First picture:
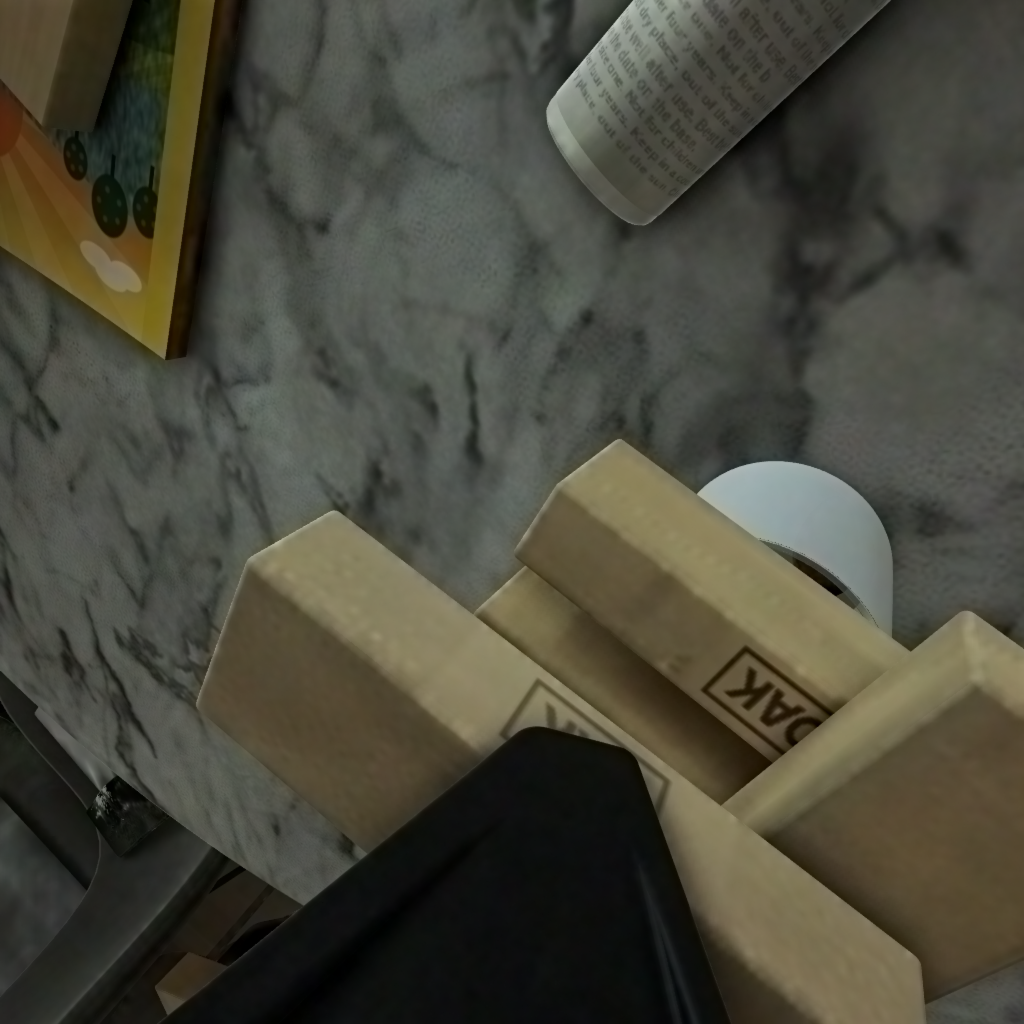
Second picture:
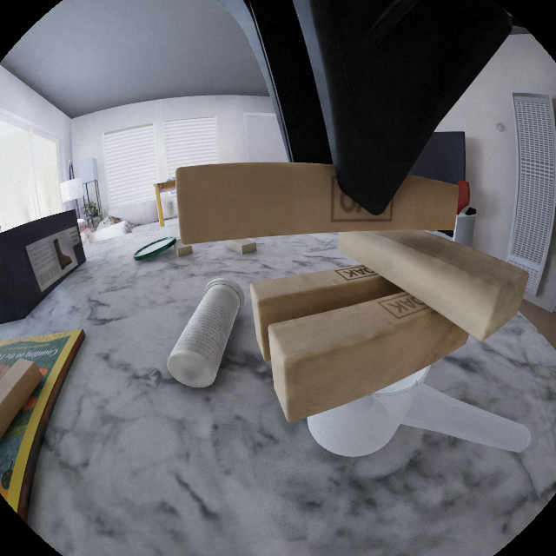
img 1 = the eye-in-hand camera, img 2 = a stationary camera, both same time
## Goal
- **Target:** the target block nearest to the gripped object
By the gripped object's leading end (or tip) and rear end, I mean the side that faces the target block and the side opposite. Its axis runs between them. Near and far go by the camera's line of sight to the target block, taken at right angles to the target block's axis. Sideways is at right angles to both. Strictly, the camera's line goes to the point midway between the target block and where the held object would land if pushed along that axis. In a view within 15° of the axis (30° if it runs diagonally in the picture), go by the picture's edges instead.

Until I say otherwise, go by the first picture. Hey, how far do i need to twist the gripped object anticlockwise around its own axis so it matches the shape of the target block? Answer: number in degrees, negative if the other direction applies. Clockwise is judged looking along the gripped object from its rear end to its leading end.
-0.4
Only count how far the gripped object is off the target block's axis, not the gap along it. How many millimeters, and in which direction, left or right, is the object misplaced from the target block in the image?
1.5 mm, left
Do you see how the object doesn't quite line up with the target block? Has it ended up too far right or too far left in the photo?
It's ended up too far left.
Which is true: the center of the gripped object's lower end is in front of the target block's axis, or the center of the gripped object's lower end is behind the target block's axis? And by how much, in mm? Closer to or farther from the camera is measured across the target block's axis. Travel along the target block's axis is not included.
behind, 12.0 mm
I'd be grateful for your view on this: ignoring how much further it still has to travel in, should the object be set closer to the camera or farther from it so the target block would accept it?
closer
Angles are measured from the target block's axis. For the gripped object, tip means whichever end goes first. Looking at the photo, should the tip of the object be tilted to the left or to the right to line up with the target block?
To the right.
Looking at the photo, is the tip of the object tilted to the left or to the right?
To the left.
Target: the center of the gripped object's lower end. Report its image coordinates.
(553, 777)
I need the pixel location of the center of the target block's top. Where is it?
(663, 622)
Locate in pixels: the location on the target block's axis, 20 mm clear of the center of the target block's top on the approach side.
(611, 709)
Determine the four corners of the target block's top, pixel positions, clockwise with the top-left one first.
(558, 479), (847, 700), (768, 765), (508, 557)
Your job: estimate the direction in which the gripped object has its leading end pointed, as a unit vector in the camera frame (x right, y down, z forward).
[0.41, -0.35, 0.84]
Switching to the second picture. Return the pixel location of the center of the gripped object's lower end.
(335, 223)
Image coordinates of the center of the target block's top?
(316, 279)
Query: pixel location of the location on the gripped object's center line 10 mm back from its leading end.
(336, 185)
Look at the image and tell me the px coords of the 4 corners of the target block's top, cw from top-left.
(248, 281), (358, 263), (381, 277), (257, 301)
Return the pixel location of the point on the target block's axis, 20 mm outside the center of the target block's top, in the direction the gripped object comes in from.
(316, 220)
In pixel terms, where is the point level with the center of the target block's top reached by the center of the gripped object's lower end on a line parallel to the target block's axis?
(333, 295)
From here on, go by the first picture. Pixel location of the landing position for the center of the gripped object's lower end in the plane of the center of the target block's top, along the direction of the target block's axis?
(615, 678)
